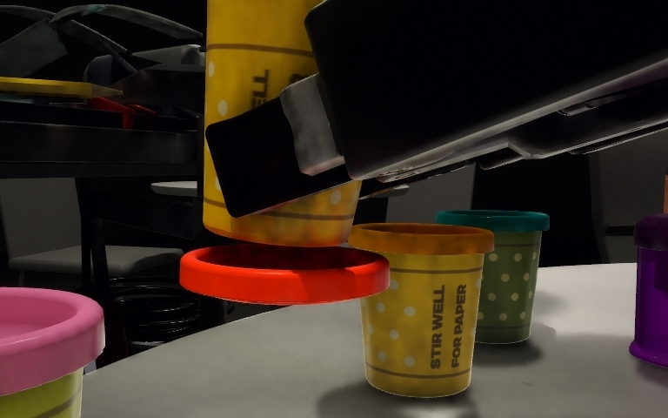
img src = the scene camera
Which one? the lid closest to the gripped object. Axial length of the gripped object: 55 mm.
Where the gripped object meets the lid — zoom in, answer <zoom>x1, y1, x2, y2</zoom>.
<zoom>120, 0, 500, 380</zoom>
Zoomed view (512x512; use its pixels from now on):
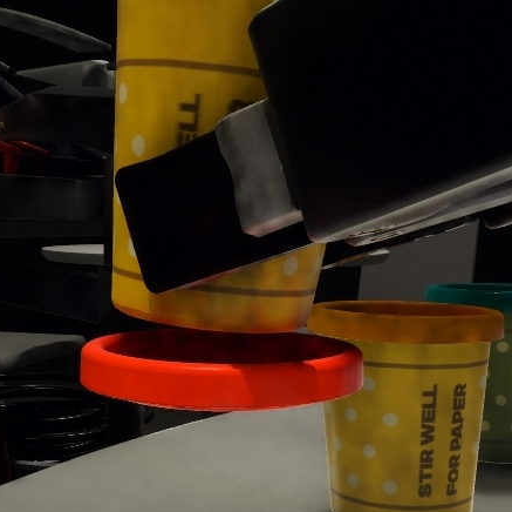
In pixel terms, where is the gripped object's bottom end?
(209, 317)
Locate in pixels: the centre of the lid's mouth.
(224, 345)
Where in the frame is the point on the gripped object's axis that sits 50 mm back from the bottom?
(241, 49)
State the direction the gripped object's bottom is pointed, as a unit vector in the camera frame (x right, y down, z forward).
[-0.13, 0.99, 0.10]
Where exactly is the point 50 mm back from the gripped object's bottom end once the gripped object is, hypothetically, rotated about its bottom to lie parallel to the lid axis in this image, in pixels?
(211, 48)
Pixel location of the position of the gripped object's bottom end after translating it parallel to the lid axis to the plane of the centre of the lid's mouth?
(209, 341)
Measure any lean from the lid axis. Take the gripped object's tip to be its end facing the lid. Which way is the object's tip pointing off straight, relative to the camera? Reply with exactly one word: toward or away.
away
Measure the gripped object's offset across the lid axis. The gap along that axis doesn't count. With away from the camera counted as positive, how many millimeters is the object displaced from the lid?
6.4 mm
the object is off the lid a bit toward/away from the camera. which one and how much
away, 6.4 mm
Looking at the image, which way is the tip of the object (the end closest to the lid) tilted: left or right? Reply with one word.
left
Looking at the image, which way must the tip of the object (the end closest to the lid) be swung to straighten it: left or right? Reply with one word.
right
